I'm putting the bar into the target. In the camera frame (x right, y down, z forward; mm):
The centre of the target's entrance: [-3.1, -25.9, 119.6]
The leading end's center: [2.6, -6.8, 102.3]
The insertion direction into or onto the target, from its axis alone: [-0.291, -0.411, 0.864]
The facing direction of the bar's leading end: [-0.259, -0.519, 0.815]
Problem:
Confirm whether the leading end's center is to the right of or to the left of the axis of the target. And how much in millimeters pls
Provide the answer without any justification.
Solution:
left, 1 mm
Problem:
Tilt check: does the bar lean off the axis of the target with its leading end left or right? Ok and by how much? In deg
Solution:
right, 2 degrees
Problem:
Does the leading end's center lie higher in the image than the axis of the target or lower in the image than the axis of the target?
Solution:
lower
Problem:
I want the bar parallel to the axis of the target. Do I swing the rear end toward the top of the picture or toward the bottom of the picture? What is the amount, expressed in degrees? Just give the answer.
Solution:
up, 7 degrees
